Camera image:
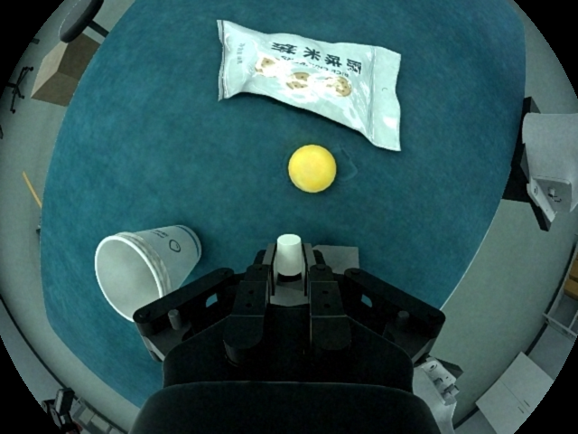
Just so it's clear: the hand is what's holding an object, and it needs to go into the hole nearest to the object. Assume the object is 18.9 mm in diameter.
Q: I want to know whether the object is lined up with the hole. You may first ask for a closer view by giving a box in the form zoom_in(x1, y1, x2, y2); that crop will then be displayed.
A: zoom_in(250, 210, 350, 310)
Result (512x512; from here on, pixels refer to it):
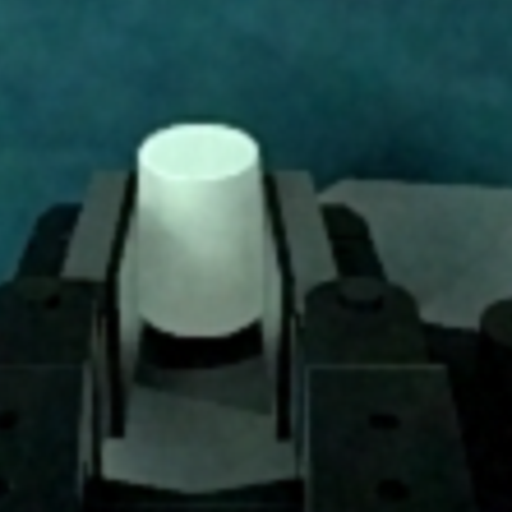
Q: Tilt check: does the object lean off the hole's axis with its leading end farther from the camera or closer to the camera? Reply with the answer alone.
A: Farther
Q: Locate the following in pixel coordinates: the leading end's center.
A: (201,298)
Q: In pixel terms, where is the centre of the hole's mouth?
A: (209,335)
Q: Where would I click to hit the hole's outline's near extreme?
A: (214,368)
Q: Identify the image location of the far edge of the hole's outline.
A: (204,306)
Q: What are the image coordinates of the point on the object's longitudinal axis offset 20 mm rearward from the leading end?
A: (199,178)
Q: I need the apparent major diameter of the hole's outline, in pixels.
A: 155 px
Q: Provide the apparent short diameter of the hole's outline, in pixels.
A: 63 px
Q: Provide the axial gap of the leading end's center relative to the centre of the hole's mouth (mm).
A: 6.0 mm
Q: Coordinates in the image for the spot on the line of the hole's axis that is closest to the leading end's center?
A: (203,297)
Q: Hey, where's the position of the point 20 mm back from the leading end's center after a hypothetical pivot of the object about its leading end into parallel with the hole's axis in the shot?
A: (181,166)
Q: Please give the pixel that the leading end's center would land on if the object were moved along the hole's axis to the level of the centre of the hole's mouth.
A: (207,335)
